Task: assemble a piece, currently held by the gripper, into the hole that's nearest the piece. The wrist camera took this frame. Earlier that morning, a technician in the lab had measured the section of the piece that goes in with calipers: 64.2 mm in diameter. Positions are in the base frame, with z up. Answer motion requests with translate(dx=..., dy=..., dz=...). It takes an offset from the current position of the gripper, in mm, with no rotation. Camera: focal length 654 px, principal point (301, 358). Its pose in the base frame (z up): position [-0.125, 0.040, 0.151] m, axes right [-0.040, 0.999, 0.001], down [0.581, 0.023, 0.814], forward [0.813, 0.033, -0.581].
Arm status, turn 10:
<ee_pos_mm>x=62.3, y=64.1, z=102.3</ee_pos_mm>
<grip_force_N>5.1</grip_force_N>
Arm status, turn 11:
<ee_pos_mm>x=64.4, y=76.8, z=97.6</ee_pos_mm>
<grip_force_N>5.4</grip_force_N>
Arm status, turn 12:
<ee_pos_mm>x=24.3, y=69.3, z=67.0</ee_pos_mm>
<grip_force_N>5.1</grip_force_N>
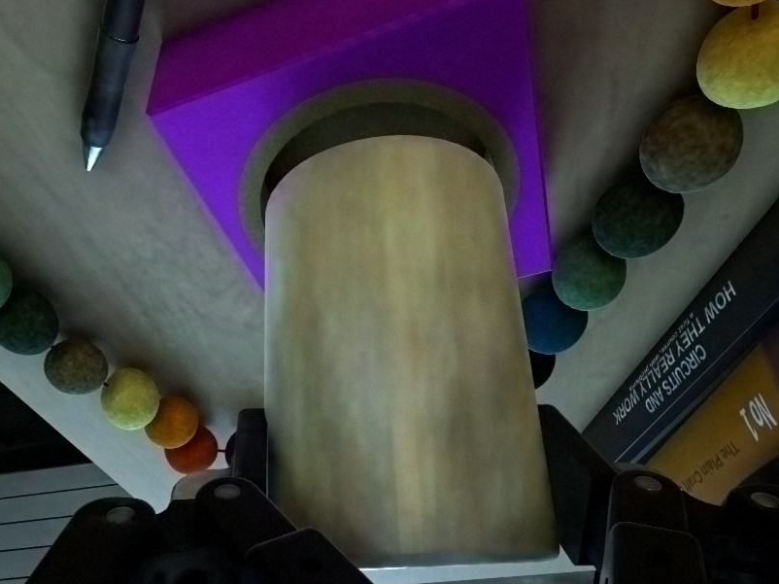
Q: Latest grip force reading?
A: 5.1 N
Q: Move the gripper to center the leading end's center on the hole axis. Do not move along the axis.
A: translate(dx=7.5, dy=0.3, dz=0.0)
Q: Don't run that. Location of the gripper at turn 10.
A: x=62.3, y=64.1, z=102.3
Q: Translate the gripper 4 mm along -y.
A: translate(dx=0.0, dy=-4.0, dz=0.0)
